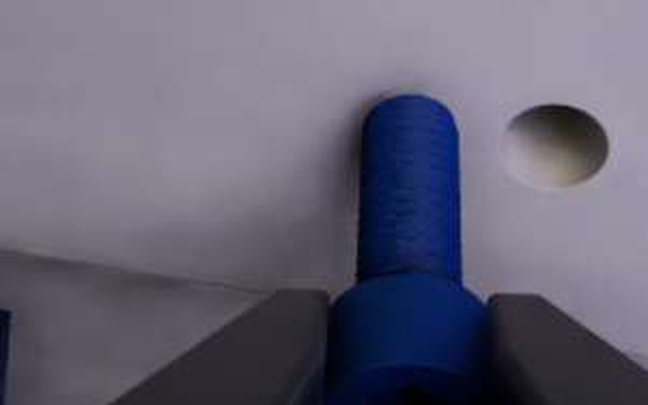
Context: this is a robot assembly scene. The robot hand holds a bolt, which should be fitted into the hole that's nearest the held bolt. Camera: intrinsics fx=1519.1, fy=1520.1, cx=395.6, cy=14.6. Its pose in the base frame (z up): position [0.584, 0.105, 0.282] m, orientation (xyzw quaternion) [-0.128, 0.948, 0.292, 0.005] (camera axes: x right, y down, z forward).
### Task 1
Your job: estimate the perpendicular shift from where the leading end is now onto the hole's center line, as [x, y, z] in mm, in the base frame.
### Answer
[-12.4, -0.2, 0.0]
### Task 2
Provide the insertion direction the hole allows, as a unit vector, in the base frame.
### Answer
[0.00, 0.00, -1.00]
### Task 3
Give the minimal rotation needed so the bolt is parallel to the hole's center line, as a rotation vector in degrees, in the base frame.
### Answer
[6, 6, 0]
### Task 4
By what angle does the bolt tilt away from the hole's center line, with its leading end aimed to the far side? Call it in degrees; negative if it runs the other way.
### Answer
-6.9
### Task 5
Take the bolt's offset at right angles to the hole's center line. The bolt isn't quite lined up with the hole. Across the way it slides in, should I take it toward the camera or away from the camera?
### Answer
away
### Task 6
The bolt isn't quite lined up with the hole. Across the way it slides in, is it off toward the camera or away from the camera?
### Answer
toward
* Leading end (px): [410, 129]
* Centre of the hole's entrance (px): [553, 148]
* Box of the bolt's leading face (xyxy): [361, 94, 459, 163]
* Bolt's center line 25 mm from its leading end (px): [408, 378]
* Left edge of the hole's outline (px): [500, 145]
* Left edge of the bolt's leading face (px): [361, 128]
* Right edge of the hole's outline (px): [607, 151]
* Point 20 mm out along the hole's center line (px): [554, 317]
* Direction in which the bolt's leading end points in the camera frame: [0.01, -0.65, 0.76]
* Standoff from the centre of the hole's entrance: 1.9 mm
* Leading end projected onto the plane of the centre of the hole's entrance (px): [412, 115]
